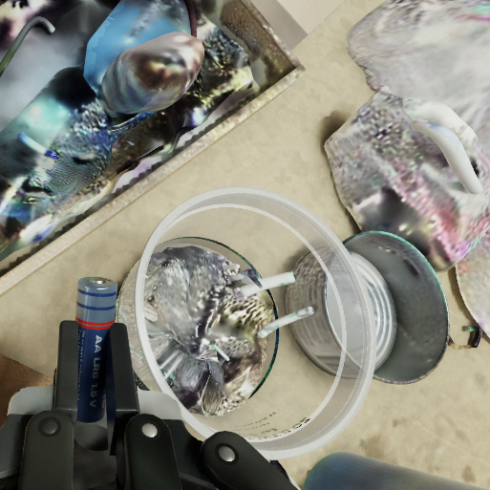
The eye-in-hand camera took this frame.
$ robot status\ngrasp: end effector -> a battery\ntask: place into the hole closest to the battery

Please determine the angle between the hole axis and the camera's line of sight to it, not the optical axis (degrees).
56°
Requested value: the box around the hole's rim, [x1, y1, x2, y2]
[74, 424, 115, 451]
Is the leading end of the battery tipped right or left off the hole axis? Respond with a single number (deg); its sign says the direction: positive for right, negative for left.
4
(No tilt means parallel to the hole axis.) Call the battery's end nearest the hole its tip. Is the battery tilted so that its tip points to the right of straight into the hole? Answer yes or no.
yes
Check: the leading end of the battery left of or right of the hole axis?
left
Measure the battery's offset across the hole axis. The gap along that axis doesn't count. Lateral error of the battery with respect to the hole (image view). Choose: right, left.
Left
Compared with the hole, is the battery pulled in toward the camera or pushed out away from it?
Pushed out
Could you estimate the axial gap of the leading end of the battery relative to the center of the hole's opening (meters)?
0.0078 m
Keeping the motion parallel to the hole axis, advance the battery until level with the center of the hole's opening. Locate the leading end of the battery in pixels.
(83, 431)
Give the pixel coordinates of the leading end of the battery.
(86, 412)
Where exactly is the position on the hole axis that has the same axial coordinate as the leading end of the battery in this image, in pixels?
(97, 417)
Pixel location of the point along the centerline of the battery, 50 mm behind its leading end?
(98, 279)
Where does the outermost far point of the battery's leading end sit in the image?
(88, 402)
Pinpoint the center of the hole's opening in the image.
(94, 437)
